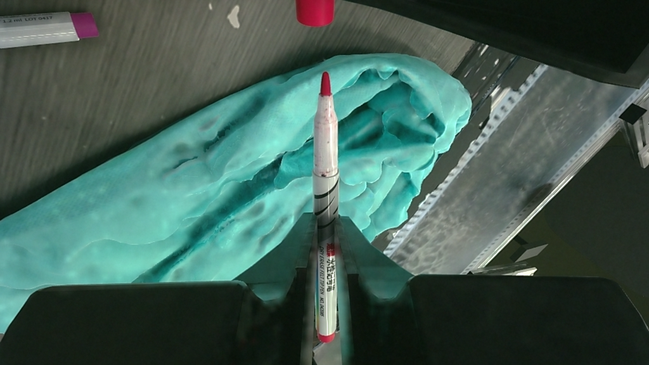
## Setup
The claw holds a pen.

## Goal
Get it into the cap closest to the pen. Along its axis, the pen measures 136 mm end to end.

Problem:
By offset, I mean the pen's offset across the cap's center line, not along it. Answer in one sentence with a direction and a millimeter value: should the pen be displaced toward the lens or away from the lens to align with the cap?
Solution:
It should be displaced 4.3 mm away from the lens.
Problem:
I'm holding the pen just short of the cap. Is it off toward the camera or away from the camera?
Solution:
It's off toward the camera.
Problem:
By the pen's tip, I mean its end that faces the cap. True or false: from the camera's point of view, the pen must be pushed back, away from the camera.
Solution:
True
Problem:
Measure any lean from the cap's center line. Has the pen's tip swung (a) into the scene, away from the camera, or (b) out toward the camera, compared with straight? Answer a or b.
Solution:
a
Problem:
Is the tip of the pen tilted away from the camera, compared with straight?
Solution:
Yes
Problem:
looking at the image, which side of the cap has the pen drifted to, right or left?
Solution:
right
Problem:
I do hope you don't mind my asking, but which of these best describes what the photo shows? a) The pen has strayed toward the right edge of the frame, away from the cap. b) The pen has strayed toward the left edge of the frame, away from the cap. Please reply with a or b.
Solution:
a
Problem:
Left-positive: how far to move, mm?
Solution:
3.3 mm
